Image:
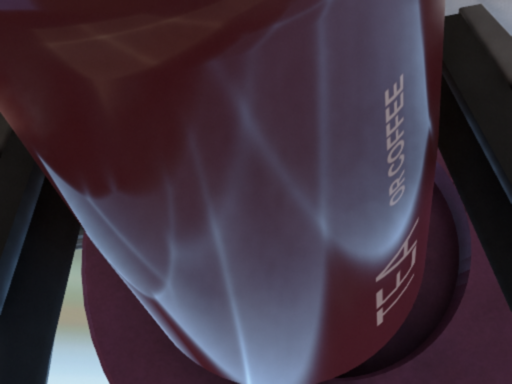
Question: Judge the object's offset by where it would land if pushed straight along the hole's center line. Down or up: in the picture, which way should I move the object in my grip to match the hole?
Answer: up
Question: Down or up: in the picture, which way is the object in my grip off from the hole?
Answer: down
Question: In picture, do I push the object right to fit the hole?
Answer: Yes
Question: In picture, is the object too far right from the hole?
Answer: No
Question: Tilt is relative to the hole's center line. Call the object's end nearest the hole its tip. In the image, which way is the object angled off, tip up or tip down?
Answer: Tip down
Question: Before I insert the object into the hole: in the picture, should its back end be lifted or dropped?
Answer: Dropped
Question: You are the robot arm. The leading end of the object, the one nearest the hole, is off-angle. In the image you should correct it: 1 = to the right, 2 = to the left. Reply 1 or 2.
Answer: 2
